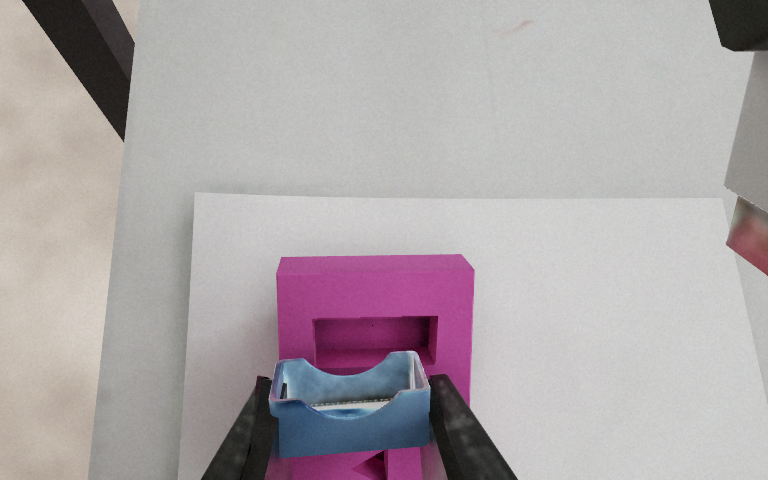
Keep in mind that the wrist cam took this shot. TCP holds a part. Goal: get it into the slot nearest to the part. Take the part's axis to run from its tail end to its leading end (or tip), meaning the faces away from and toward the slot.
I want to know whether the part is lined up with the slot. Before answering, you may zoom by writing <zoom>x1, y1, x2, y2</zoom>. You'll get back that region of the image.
<zoom>170, 130, 520, 480</zoom>
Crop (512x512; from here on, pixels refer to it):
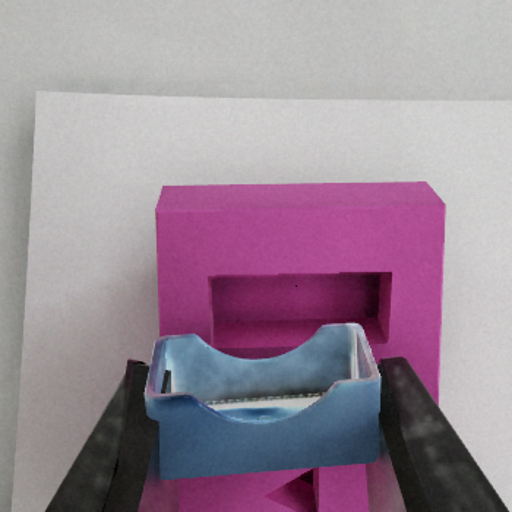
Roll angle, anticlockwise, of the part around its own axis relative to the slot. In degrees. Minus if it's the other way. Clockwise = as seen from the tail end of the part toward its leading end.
+2
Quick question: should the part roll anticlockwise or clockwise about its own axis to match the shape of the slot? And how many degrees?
2 degrees clockwise
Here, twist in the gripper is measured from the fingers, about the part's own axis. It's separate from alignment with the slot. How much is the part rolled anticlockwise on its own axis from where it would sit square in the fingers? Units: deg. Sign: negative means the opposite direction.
+1
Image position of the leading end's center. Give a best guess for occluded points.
[261, 366]
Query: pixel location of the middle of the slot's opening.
[300, 310]
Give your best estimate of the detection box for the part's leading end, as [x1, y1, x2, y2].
[155, 321, 363, 411]
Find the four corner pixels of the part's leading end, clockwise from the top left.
[155, 335], [360, 321], [363, 395], [161, 411]
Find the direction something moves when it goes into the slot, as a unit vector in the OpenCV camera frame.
[-0.08, -0.21, 0.97]
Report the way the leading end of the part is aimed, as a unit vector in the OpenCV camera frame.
[-0.09, -0.21, 0.97]
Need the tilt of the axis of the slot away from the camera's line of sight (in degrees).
22
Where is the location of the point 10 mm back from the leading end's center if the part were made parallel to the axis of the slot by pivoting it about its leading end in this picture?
[263, 407]
